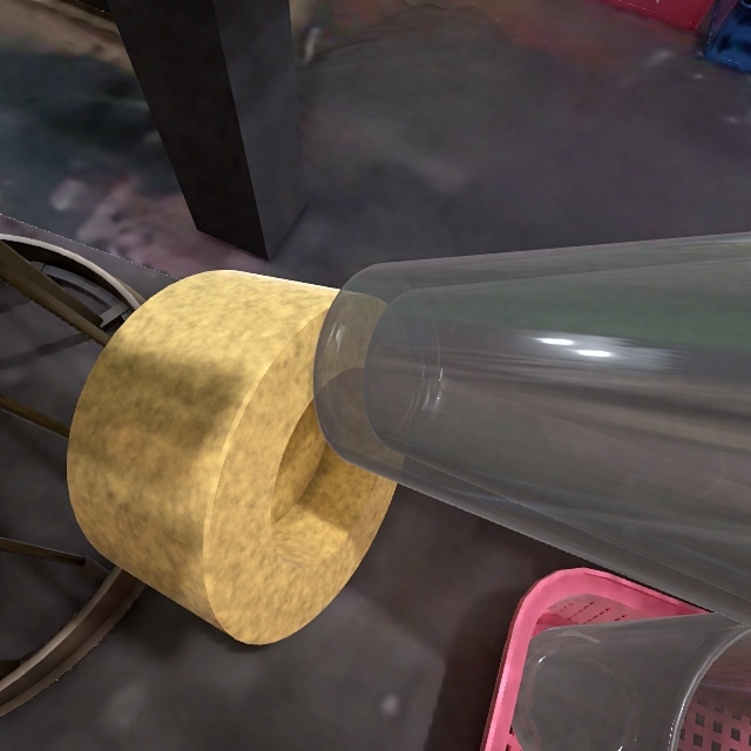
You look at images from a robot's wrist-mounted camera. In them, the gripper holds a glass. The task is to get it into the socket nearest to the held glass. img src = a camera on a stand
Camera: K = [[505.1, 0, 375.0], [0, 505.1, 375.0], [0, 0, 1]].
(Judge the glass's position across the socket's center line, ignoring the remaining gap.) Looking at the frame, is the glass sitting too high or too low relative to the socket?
Too high
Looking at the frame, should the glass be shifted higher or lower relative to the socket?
Lower
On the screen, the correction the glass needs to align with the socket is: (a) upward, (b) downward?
(b) downward
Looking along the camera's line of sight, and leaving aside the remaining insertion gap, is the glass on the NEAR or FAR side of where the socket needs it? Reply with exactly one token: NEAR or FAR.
NEAR
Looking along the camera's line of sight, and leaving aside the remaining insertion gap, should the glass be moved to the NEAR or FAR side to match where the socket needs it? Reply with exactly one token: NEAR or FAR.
FAR
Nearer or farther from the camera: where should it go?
farther
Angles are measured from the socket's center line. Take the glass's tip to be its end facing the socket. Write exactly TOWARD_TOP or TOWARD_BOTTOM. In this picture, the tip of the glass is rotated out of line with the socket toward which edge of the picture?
TOWARD_BOTTOM
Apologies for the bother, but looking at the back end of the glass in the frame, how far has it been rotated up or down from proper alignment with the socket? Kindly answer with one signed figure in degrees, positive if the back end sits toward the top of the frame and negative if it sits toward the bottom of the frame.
+4°
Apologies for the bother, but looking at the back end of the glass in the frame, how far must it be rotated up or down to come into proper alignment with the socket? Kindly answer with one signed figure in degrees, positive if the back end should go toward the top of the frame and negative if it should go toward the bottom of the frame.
-4°
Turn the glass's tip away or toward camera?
toward
